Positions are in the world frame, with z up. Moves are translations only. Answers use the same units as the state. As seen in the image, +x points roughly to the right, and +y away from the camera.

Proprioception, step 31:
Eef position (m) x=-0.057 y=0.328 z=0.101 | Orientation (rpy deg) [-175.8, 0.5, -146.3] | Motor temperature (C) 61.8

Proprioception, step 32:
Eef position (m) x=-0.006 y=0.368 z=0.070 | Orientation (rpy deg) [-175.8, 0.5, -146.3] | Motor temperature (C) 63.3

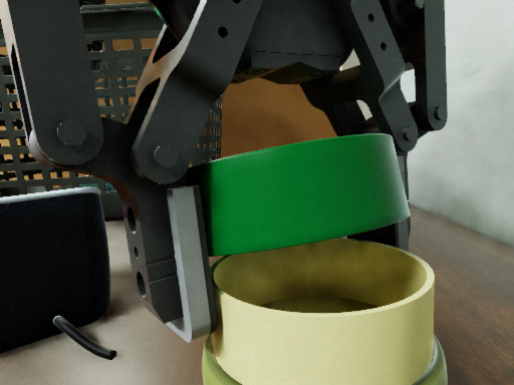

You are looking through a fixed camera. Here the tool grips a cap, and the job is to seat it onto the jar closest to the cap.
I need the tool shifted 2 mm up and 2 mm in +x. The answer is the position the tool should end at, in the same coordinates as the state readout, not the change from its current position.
x=-0.004 y=0.368 z=0.072
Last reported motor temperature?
63.3 C
